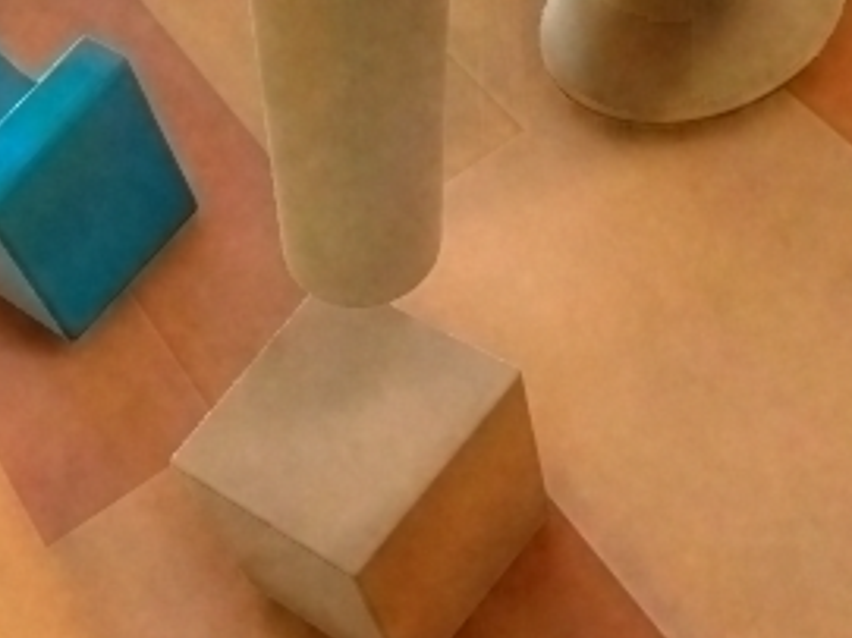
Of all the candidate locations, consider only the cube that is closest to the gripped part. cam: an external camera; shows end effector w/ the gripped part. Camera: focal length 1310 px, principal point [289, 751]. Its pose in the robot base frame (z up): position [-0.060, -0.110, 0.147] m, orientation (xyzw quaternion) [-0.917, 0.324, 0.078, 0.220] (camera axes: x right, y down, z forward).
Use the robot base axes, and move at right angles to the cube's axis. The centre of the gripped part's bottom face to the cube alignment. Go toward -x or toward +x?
-x

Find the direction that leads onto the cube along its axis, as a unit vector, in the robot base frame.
[0.00, 0.00, -1.00]

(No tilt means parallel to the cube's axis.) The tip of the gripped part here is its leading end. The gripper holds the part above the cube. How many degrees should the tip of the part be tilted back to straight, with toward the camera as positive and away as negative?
+6.6°

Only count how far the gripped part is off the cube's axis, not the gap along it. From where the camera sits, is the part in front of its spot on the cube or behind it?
behind

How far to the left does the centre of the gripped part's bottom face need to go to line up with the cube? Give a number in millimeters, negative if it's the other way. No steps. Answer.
+8.5

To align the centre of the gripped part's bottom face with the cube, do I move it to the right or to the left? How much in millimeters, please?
left, 8.5 mm

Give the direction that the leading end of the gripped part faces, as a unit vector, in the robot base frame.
[-0.11, 0.16, -0.98]

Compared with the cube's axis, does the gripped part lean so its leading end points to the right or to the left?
left

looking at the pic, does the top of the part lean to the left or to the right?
right
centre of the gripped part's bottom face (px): [362, 243]
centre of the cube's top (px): [339, 415]
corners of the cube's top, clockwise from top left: [326, 269], [525, 367], [353, 578], [164, 460]
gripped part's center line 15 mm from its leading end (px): [353, 126]
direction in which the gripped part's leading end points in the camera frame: [0.11, 0.30, 0.95]
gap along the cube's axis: 18.2 mm
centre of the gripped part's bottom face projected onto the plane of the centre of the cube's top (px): [401, 359]
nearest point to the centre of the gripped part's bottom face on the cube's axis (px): [291, 306]
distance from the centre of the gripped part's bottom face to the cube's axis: 9.3 mm
